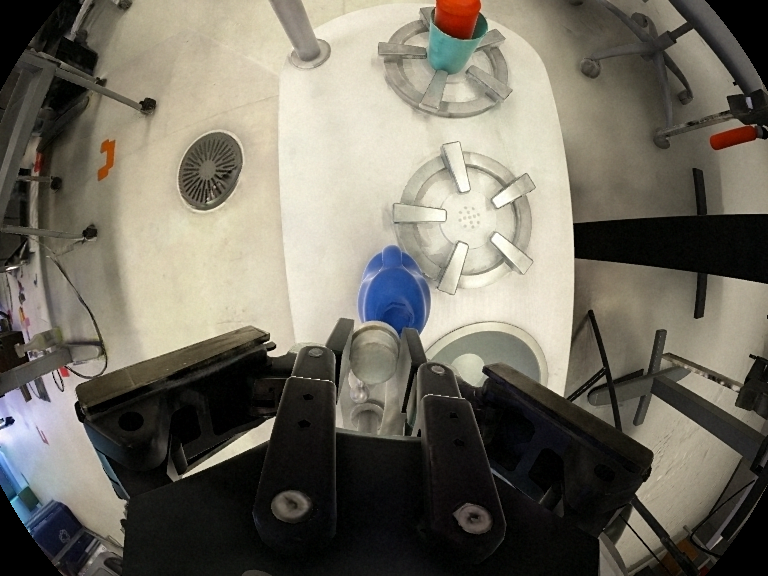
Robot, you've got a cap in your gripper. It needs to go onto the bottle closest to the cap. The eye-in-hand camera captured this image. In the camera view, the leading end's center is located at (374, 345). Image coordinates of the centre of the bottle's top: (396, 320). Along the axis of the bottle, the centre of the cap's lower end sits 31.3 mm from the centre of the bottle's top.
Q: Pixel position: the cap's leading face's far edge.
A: (374, 368)
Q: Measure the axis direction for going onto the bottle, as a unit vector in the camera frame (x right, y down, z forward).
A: [0.01, -0.15, 0.99]
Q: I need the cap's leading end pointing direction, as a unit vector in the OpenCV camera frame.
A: [-0.01, -0.14, 0.99]
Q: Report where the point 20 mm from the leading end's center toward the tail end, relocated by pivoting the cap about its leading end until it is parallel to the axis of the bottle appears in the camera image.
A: (372, 361)
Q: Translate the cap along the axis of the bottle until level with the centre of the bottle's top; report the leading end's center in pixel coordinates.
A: (376, 327)
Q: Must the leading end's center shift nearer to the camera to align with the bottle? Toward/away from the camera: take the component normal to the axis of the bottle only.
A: Yes
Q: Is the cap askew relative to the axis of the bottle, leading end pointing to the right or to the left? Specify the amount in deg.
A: Left, 1 degree
